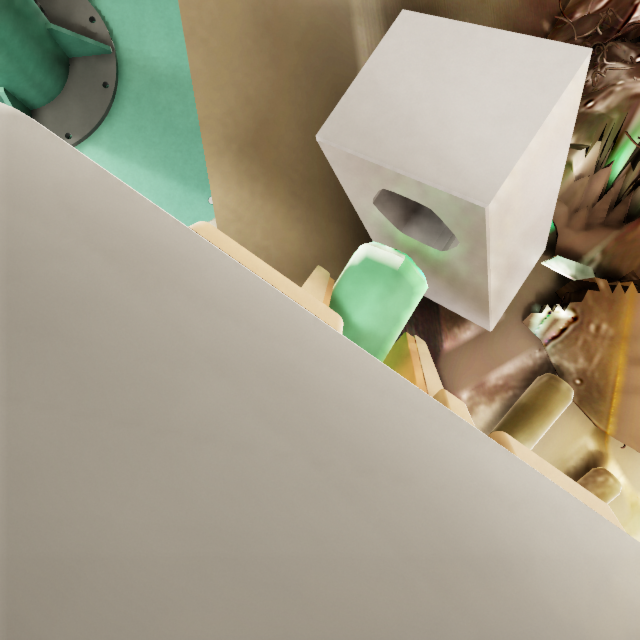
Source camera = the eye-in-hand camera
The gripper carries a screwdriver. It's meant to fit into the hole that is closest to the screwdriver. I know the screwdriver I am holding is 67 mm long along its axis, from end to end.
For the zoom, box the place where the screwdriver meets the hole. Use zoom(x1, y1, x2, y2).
zoom(280, 120, 490, 330)
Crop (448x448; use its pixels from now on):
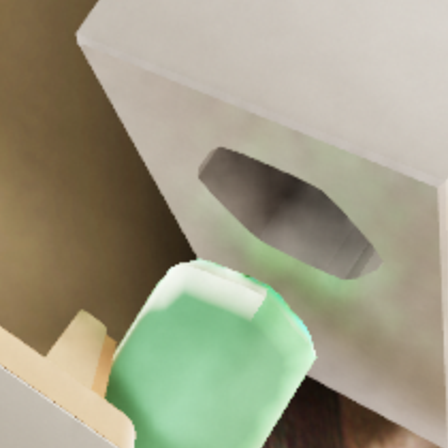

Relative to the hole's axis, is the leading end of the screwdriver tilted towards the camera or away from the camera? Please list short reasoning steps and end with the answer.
If it were straight, the screwdriver would be seen about 76° from end-on
It's seen about 66° from end-on
Its rear end leans 76 - 66 = 10° towards the camera, so its leading end points away from the camera
So: Away

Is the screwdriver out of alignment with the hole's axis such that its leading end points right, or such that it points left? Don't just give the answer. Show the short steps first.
Leading end at [245, 303]
20 mm back along its center line: [170, 422]
If it were straight, that would be at [164, 424]
The difference has a component of 4.3 px right
At about 7.49 px/mm, that's 4.3 / 7.49 = 0.6 mm
Its rear end leans asin(0.6 / 20) = 2° that way, so its leading end points left
So: Left

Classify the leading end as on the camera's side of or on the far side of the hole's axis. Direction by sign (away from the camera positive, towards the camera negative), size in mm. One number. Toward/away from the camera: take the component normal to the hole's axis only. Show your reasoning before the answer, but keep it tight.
Leading end at [245, 303], hole at [286, 217]
Gap along the axis ≈ 6.2 mm
Pushed straight in, it lands at [270, 265]
Its miss has a component of 48.5 px away from the camera
Scale that way ≈ 2.48 px/mm
Offset = 48.5 / 2.48 = 19.6 mm
So: 19.6

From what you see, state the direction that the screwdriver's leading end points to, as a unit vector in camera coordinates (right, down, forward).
[0.53, -0.82, 0.23]

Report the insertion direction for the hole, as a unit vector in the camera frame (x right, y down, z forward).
[0.56, -0.83, 0.04]

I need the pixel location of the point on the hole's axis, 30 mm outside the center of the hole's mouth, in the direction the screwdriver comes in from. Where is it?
[142, 430]

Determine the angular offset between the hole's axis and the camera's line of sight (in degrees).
71 degrees

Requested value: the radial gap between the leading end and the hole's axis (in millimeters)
19.7 mm
